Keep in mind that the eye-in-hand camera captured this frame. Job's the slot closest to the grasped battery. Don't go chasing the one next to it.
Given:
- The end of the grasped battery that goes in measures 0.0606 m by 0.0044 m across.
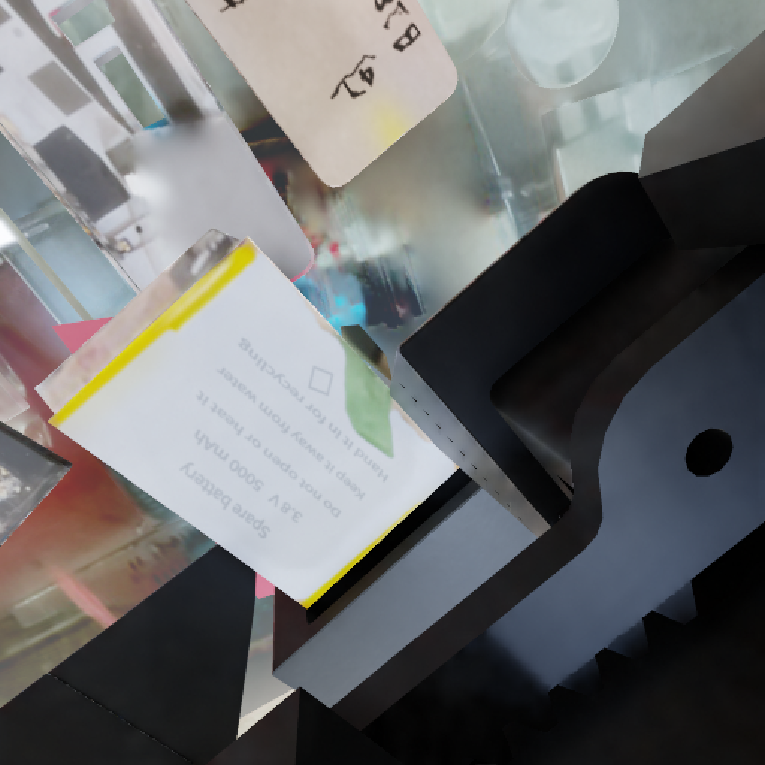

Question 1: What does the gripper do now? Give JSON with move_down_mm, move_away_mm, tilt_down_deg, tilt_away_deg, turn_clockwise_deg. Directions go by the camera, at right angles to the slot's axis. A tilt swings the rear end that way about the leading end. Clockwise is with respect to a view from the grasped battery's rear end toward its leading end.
{"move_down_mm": 0.2, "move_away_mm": 0.5, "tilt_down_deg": -1, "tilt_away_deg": 0, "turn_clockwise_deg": 0}

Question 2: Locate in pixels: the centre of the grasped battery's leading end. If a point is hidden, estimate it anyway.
(383, 535)

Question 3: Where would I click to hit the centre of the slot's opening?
(388, 541)

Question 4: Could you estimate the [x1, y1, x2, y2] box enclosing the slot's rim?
[305, 461, 477, 626]

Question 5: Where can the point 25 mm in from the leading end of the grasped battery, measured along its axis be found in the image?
(324, 483)

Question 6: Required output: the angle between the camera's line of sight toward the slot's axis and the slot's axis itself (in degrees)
55°

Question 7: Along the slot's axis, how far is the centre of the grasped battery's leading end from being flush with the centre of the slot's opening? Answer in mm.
3.0 mm

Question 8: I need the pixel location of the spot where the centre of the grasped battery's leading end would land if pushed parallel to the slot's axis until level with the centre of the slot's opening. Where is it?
(389, 541)

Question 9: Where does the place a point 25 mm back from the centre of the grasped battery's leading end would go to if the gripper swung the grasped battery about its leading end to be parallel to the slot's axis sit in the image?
(325, 482)
